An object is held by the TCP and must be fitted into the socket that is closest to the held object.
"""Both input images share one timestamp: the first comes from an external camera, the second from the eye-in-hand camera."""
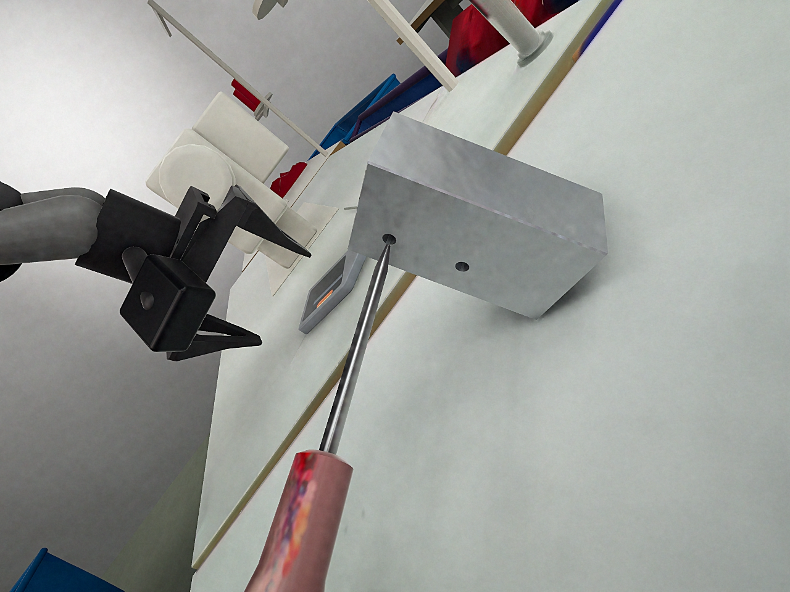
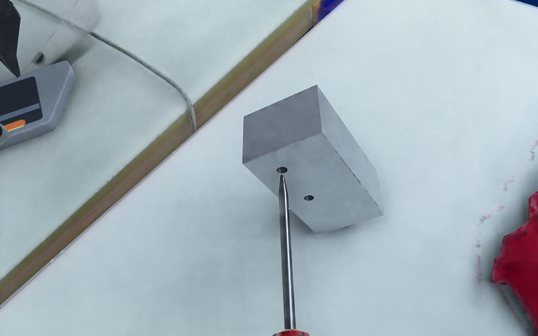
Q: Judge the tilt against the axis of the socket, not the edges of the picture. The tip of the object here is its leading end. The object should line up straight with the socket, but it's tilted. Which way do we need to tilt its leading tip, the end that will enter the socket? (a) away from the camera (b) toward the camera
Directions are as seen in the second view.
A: a
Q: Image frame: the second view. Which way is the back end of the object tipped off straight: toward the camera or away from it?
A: The back end is tipped away from the camera.
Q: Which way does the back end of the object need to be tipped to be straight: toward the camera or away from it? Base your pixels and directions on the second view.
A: The back end needs to be tipped toward the camera.
